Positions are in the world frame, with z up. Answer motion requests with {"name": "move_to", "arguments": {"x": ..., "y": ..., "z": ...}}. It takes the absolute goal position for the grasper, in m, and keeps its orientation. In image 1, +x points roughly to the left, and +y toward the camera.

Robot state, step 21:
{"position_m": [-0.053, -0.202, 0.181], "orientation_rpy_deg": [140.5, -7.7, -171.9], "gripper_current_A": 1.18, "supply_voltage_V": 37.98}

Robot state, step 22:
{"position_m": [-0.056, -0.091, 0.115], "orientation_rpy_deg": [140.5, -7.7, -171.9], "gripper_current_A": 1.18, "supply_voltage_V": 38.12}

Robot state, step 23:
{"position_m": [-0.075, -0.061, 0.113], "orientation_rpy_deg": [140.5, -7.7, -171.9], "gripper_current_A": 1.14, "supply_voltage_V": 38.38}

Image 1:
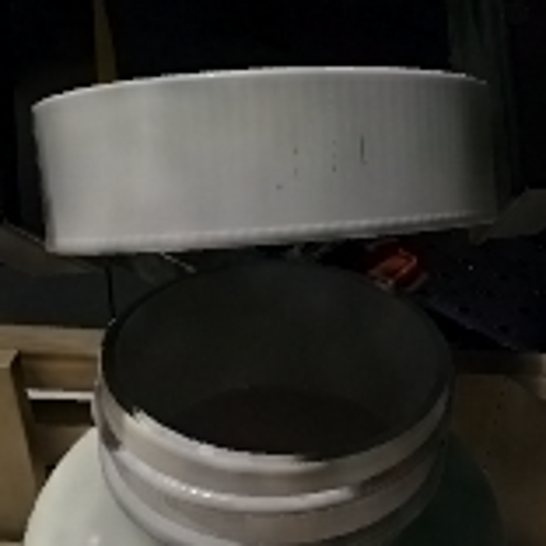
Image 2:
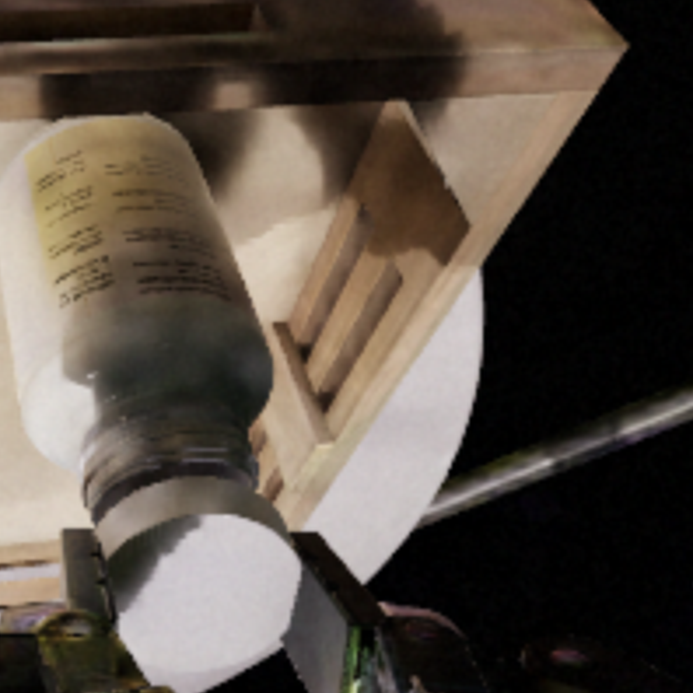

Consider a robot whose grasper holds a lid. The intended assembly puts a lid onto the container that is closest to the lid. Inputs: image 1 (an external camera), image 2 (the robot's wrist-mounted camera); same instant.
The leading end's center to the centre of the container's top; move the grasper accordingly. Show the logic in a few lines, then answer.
Now at [-0.075, -0.061, 0.113]
Move by [0.000, 0.000, -0.013]
x: -0.075 + 0.000 = -0.075
y: -0.061 + 0.000 = -0.061
z: 0.113 - 0.013 = 0.100
Final answer: {"name": "move_to", "arguments": {"x": -0.075, "y": -0.061, "z": 0.100}}
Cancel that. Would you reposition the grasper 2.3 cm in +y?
{"name": "move_to", "arguments": {"x": -0.075, "y": -0.038, "z": 0.113}}
